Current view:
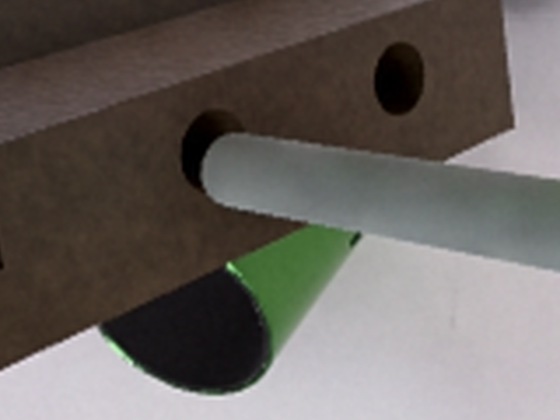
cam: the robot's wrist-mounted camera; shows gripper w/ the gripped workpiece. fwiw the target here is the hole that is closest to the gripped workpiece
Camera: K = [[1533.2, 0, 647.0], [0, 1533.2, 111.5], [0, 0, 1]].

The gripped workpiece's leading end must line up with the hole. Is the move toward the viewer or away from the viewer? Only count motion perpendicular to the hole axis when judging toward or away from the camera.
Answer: Away
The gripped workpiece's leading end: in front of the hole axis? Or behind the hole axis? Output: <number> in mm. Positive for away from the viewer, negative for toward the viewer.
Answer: -4.1
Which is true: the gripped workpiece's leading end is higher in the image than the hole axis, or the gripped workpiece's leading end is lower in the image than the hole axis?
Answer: Lower
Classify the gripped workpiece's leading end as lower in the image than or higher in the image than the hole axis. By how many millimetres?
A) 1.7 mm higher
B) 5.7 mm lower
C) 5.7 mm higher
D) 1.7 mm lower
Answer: D
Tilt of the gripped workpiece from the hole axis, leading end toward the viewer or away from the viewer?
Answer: Away
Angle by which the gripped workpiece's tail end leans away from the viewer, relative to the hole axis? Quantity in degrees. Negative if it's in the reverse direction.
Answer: -8
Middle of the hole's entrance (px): (214, 151)
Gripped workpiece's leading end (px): (230, 169)
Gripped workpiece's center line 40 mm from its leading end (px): (482, 212)
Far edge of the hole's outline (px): (246, 156)
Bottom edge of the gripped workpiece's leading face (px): (224, 205)
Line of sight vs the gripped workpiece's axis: 35 deg
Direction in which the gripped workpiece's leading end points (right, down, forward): [-0.76, -0.07, 0.65]
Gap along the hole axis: 7.4 mm
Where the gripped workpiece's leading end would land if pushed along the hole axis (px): (184, 162)
